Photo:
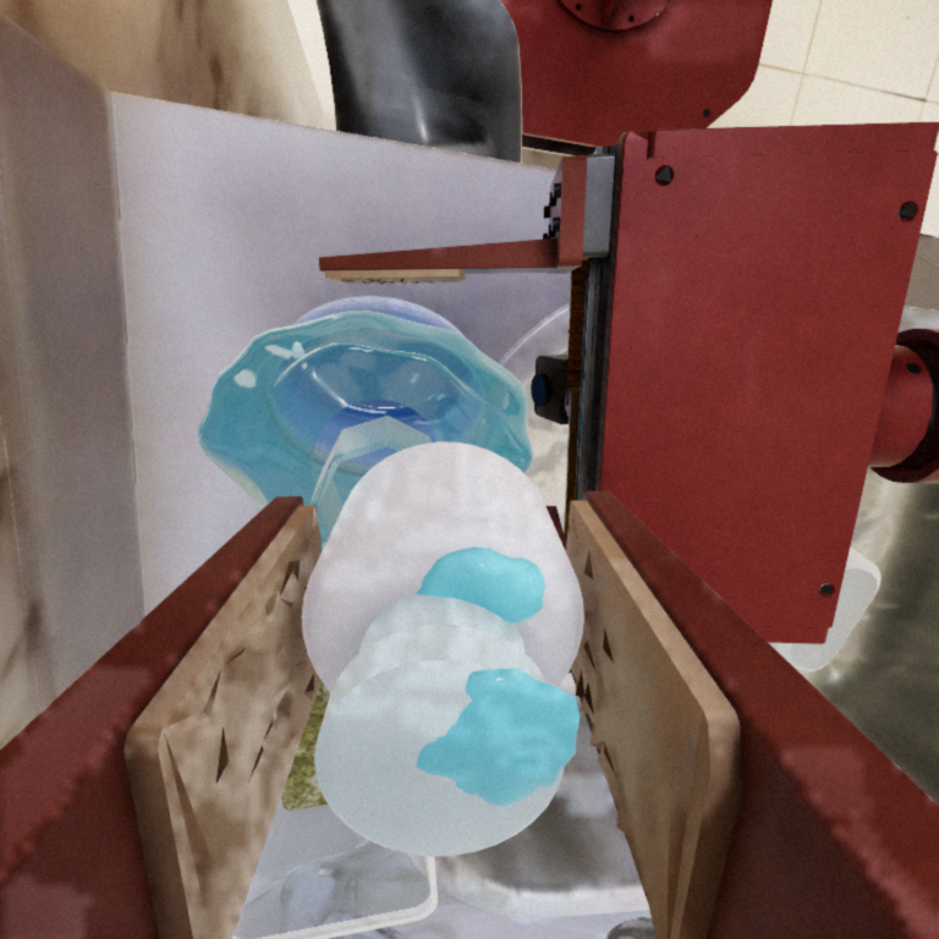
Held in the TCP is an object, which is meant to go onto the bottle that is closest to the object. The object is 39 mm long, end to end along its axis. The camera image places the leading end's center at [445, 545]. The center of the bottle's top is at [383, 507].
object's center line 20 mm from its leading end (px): [444, 627]
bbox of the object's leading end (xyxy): [337, 442, 551, 636]
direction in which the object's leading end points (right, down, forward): [-0.04, -0.31, 0.95]
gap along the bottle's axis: 21.0 mm
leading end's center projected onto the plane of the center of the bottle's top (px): [432, 495]
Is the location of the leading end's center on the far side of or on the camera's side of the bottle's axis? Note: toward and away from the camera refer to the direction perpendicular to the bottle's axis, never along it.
camera's side
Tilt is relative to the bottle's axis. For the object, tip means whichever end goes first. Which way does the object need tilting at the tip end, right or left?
Left
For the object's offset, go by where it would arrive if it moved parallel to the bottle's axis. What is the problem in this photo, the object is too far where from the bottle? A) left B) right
B
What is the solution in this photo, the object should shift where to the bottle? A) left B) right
A
